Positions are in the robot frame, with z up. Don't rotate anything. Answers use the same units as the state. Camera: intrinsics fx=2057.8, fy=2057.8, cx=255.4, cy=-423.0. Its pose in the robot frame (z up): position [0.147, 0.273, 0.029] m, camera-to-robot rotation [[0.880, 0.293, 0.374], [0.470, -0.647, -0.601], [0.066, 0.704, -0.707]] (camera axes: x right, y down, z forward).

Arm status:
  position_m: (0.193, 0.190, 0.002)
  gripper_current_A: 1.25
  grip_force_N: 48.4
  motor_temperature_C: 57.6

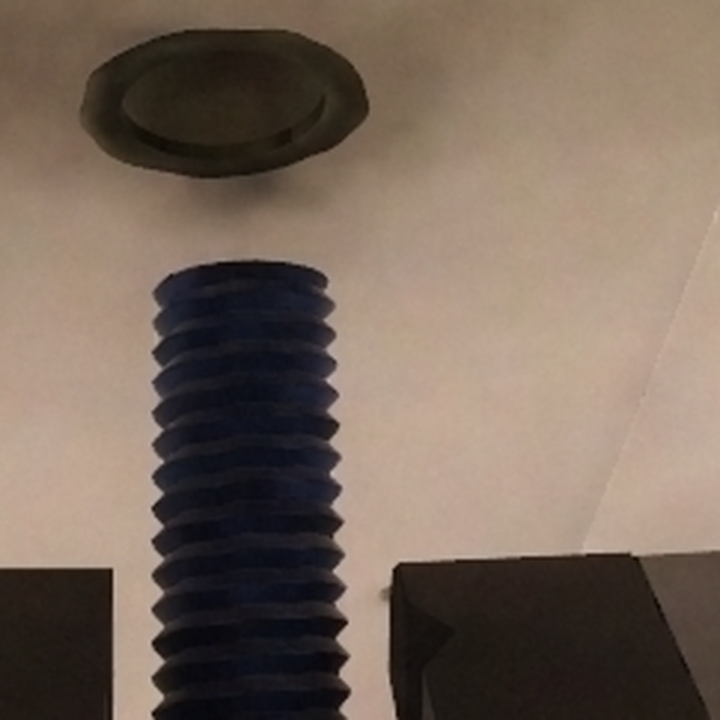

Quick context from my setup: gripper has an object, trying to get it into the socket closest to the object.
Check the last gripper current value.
1.25 A
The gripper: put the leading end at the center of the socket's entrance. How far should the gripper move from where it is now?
(-0.005, 0.007, -0.004)
